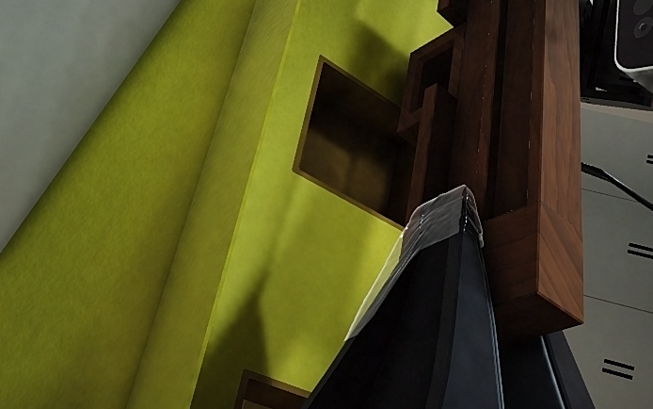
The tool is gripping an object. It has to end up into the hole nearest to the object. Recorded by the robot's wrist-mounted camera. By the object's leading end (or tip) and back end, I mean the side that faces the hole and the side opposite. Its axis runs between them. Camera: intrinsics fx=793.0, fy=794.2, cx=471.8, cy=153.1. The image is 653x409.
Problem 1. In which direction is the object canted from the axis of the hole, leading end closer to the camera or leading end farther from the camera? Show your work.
If it were straight, the object would be seen about 53° from end-on
It's seen about 56° from end-on
Its back end leans 56 - 53 = 3° farther from the camera, so its leading end points closer to the camera
So: Closer

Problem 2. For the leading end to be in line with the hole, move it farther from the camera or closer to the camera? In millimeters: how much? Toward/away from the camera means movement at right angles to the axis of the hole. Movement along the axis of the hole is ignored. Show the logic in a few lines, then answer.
Leading end at (445, 124), hole at (369, 147)
Gap along the axis ≈ 3.4 mm
Pushed straight in, it lands at (436, 129)
Its miss has a component of 67.1 px farther from the camera
Scale that way ≈ 2.54 px/mm
Offset = 67.1 / 2.54 = 26.4 mm
So: Closer, 26.4 mm
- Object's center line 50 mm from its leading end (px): (604, 43)
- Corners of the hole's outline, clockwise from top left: (323, 61), (428, 130), (414, 233), (298, 168)
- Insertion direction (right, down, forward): [-0.73, 0.35, 0.59]
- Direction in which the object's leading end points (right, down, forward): [-0.76, 0.36, 0.55]
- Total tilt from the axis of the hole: 3 deg
